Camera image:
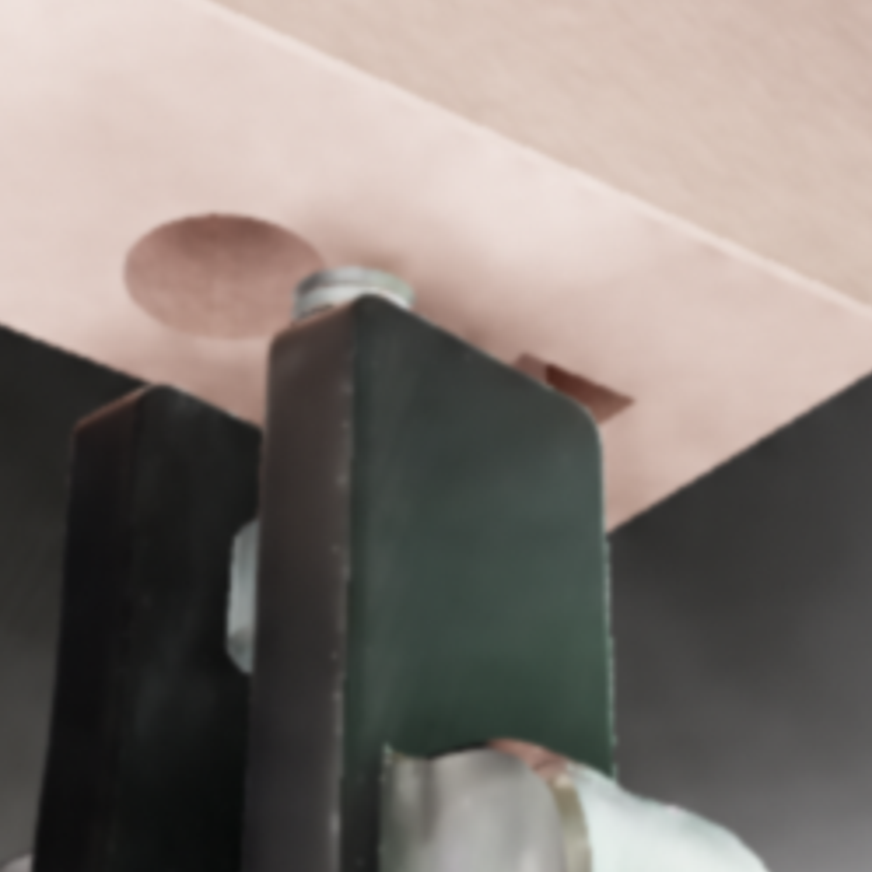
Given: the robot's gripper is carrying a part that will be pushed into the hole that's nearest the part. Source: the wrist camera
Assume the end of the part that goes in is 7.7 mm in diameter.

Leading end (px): (353, 298)
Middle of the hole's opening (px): (225, 279)
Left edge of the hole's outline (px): (122, 274)
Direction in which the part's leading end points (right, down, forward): [0.11, -0.90, 0.43]
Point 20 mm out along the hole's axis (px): (203, 551)
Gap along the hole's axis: 0.7 mm
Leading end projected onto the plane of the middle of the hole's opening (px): (353, 289)
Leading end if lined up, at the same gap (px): (224, 288)
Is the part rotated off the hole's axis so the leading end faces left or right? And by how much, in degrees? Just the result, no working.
Right, 1 degree
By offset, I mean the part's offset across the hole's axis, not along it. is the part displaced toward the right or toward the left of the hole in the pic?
toward the right
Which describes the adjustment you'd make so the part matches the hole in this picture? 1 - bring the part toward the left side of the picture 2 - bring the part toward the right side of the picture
1
